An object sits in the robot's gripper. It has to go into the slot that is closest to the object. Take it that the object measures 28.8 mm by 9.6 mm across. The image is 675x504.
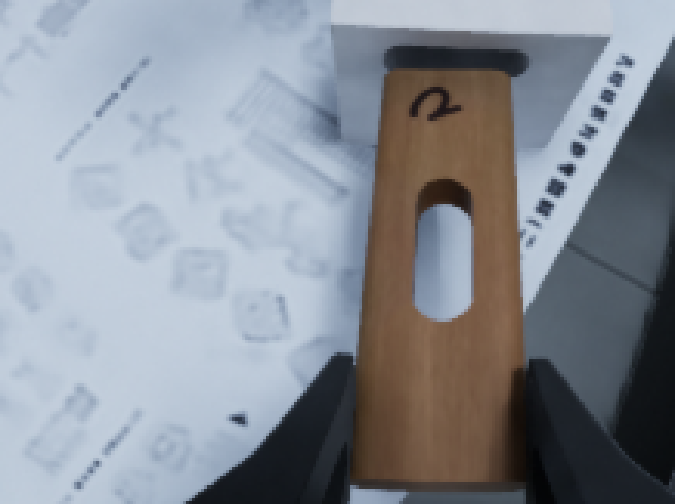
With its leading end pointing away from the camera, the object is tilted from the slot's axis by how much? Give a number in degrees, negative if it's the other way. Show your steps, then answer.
If it were straight, the object would be seen about 65° from end-on
It's seen about 49° from end-on
Its rear end leans 65 - 49 = 16° closer to the camera, so its leading end points farther from the camera
Final answer: 16

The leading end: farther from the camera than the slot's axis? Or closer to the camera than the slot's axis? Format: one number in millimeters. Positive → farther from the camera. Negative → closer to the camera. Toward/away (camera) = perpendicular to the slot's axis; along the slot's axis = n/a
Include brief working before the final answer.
Leading end at [446, 84], slot at [456, 63]
Gap along the axis ≈ 5.5 mm
Pushed straight in, it lands at [447, 62]
Its miss has a component of 0.6 px closer to the camera
Scale that way ≈ 1.93 px/mm
Offset = 0.6 / 1.93 = 0.3 mm
Final answer: -0.3

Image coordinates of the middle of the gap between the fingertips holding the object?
[440, 382]

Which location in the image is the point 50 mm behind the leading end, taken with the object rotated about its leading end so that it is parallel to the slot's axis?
[444, 304]

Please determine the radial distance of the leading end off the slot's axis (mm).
2.2 mm
